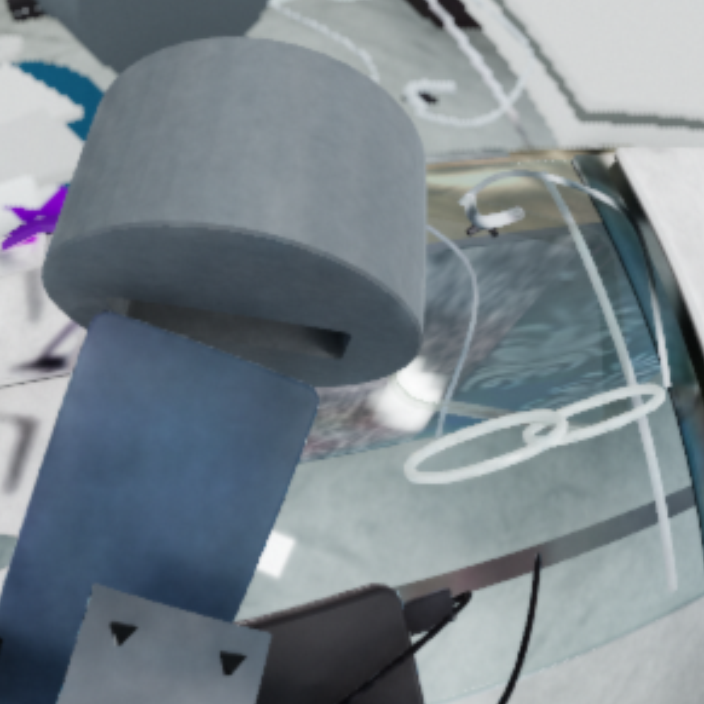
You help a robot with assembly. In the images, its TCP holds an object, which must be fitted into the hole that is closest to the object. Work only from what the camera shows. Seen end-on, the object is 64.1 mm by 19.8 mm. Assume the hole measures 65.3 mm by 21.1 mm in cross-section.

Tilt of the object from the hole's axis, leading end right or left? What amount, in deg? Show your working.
Leading end at (209, 348)
50 mm back along its center line: (147, 519)
If it were straight, that would be at (171, 532)
The difference has a component of 27.3 px left
At about 3.75 px/mm, that's 27.3 / 3.75 = 7.3 mm
Its rear end leans asin(7.3 / 50) = 8° that way, so its leading end points right
Answer: 8° right

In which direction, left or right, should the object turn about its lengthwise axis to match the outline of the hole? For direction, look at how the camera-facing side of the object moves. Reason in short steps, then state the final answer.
Across its leading end, its midline runs from (103, 310) to (310, 387)
Matched to the hole, that would run from (109, 315) to (315, 386)
So it's rolled about 16° right
Answer: left

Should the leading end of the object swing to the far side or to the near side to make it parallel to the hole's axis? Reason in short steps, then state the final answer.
If it were straight, the object would be seen about 72° from end-on
It's seen about 85° from end-on
Its rear end leans 85 - 72 = 13° to the far side, so its leading end points to the near side
Answer: far side
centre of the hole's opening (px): (228, 328)
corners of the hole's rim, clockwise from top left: (104, 296), (353, 334), (340, 360), (122, 325)
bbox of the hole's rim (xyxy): [104, 296, 353, 360]
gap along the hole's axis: 6.5 mm
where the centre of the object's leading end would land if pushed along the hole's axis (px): (213, 326)
